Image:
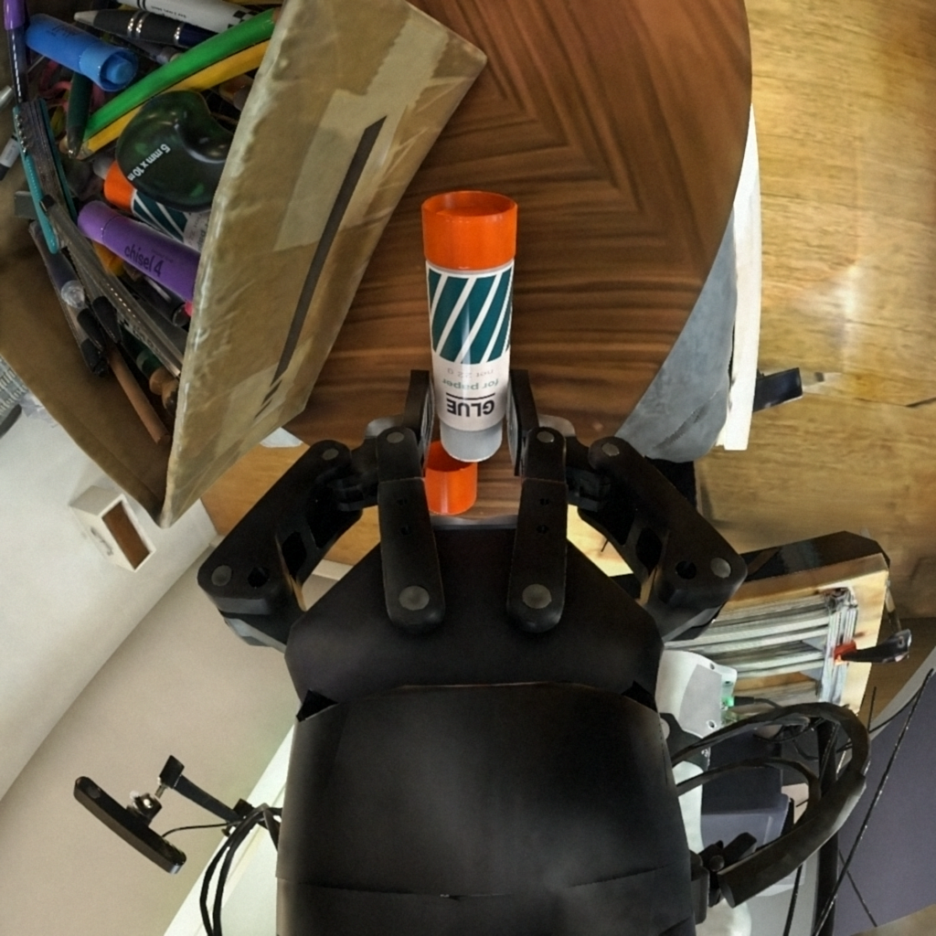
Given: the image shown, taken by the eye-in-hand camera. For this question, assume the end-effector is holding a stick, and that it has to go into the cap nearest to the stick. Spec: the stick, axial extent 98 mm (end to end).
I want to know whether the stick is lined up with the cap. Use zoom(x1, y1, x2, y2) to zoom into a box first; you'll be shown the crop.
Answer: zoom(220, 120, 680, 580)
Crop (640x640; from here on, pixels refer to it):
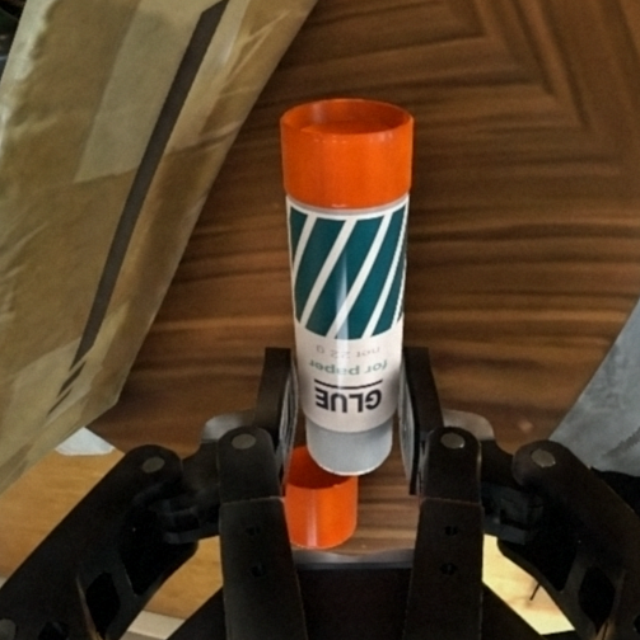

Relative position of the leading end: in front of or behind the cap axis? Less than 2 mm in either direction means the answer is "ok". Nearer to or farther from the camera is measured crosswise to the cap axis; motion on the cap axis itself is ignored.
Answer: in front

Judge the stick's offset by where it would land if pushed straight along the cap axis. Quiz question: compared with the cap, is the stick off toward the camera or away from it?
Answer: Toward it

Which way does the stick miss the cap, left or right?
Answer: right

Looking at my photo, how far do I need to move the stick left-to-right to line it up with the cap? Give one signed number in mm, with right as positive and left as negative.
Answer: -10.4 mm

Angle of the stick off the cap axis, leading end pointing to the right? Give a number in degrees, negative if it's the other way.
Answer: 1

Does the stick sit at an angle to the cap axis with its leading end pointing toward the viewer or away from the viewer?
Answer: away

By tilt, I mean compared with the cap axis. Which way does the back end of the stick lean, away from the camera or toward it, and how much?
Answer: Toward the camera, 13 degrees.

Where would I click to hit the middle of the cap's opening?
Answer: (316, 465)

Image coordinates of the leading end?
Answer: (349, 449)

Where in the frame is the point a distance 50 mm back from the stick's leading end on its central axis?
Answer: (347, 304)

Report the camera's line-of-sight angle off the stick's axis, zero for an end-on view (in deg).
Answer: 45°

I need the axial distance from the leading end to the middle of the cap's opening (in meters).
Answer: 0.0172 m

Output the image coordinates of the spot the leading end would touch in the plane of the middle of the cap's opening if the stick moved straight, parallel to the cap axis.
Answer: (349, 496)

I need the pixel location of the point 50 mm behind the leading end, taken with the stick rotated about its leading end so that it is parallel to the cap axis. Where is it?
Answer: (350, 285)

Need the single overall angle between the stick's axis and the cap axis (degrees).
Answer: 13°
